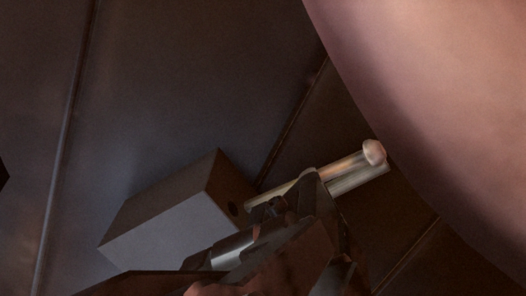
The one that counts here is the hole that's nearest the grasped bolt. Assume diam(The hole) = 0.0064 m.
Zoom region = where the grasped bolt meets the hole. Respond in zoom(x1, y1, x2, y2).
zoom(190, 140, 290, 240)
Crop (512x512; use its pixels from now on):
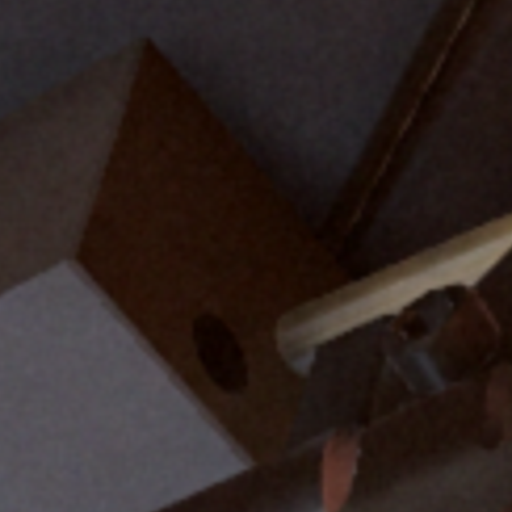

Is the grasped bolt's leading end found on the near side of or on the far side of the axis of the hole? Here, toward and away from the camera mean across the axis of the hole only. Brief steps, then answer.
Leading end at (293, 346), hole at (220, 353)
Gap along the axis ≈ 1.4 mm
Pushed straight in, it lands at (278, 354)
Its miss has a component of 51.5 px to the far side
Scale that way ≈ 6.27 px/mm
Offset = 51.5 / 6.27 = 8.2 mm
Answer: far side

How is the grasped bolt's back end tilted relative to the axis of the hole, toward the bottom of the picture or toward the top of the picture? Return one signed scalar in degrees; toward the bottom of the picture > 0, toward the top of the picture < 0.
3

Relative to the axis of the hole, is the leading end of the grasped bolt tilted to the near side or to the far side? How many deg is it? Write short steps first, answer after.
If it were straight, the grasped bolt would be seen about 65° from end-on
It's seen about 60° from end-on
Its back end leans 65 - 60 = 5° to the near side, so its leading end points to the far side
Answer: 5 degrees to the far side

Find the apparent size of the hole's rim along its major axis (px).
91

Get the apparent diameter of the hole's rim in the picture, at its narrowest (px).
42

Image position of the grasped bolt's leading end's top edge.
(279, 315)

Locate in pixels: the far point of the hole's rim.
(239, 344)

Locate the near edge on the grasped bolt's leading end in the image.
(277, 354)

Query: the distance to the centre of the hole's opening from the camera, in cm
15.1 cm

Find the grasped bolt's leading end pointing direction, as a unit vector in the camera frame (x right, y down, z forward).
[-0.81, 0.40, 0.42]

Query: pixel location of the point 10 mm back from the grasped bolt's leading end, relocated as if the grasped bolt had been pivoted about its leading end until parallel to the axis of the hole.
(407, 289)

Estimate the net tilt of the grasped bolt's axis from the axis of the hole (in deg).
6
